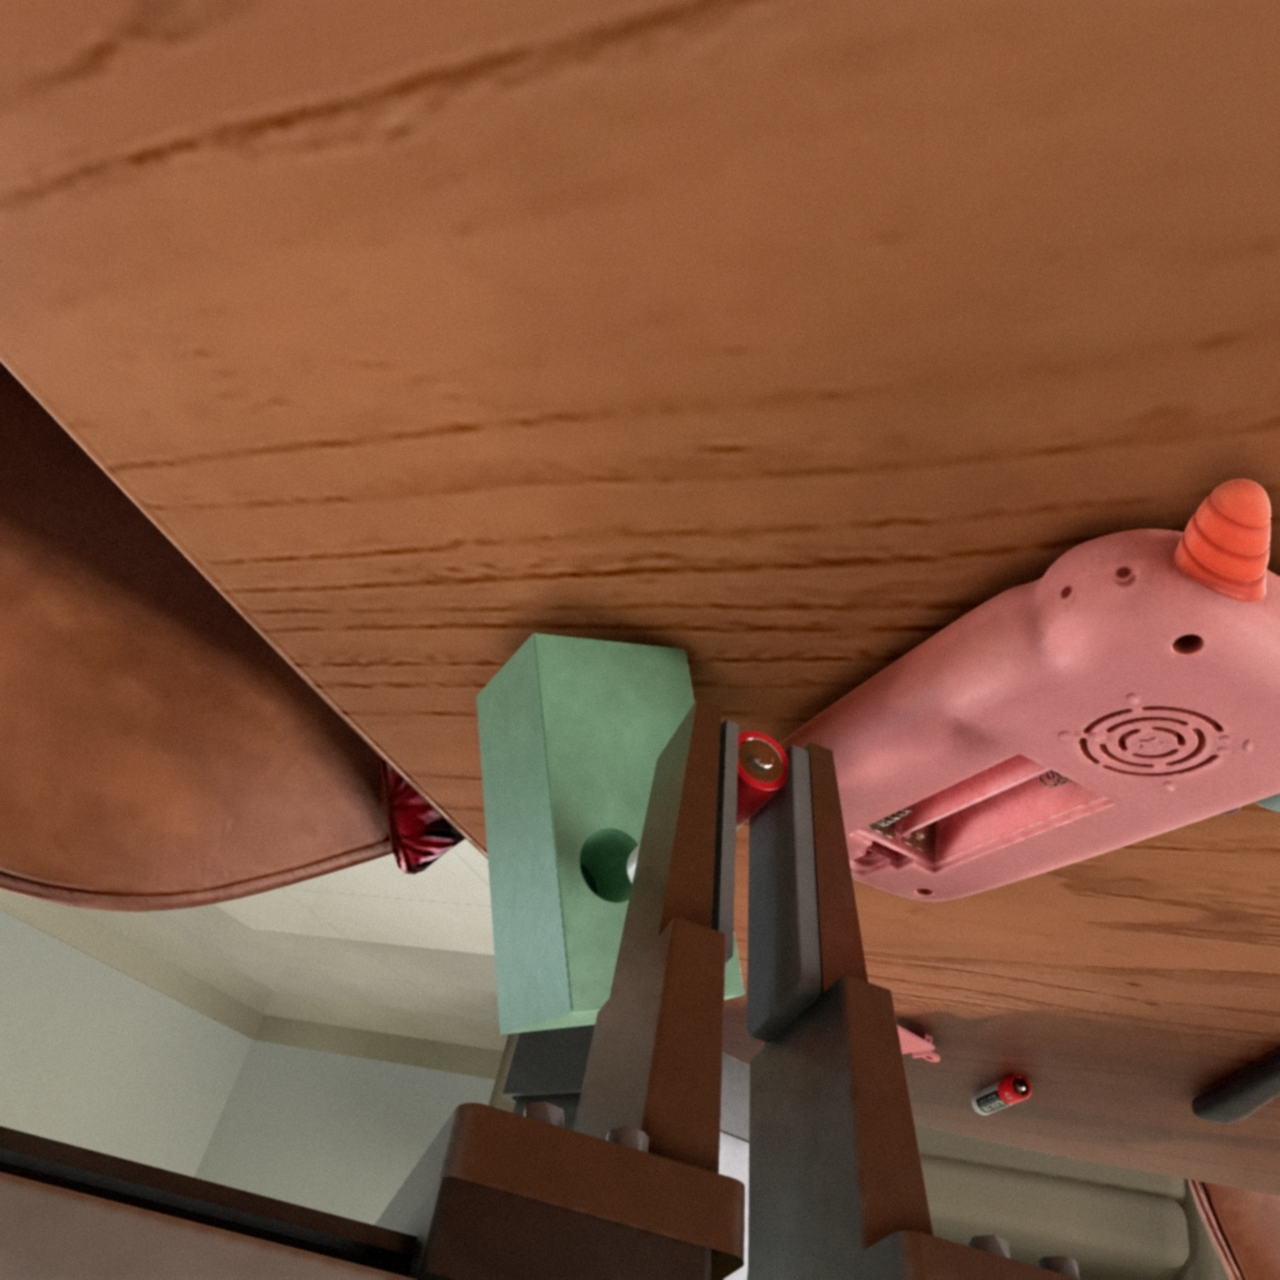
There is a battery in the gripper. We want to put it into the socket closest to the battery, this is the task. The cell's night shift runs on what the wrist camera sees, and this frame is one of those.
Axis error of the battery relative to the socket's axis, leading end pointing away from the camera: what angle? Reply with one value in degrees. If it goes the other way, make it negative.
+1
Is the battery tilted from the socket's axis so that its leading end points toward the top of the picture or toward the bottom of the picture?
down
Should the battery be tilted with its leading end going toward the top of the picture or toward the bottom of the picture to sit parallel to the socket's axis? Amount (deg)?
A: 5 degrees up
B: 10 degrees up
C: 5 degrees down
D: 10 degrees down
B
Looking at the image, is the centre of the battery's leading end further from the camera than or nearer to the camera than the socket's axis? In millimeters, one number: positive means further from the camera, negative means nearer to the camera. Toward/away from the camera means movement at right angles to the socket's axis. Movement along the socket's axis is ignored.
-2.2
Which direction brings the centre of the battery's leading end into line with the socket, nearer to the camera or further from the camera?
further
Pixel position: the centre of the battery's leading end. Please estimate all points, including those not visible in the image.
(651, 872)
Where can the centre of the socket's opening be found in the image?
(613, 864)
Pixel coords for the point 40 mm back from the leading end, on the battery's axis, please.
(750, 770)
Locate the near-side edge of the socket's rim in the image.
(584, 880)
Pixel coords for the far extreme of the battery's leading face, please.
(672, 860)
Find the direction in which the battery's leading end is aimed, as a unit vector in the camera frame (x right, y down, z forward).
[-0.37, 0.57, 0.73]
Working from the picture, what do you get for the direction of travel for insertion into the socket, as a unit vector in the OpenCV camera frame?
[-0.48, 0.43, 0.77]
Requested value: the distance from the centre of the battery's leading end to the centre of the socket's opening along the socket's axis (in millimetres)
14.5 mm
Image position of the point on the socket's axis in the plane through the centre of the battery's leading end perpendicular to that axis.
(649, 845)
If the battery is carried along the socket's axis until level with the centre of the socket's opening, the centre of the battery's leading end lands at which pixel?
(615, 890)
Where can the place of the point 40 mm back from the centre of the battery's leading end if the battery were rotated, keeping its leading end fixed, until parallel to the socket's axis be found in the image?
(779, 807)
